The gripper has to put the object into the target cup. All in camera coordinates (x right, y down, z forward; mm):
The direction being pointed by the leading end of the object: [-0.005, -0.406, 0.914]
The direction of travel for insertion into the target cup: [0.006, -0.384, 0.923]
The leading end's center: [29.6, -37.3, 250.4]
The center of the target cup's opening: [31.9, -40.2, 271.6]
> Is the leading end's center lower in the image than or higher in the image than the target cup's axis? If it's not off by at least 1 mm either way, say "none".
Higher
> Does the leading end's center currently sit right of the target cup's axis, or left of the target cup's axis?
Left
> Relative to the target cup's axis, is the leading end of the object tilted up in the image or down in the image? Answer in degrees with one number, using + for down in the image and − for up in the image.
-1
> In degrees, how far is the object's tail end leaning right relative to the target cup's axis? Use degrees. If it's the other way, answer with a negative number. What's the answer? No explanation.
1
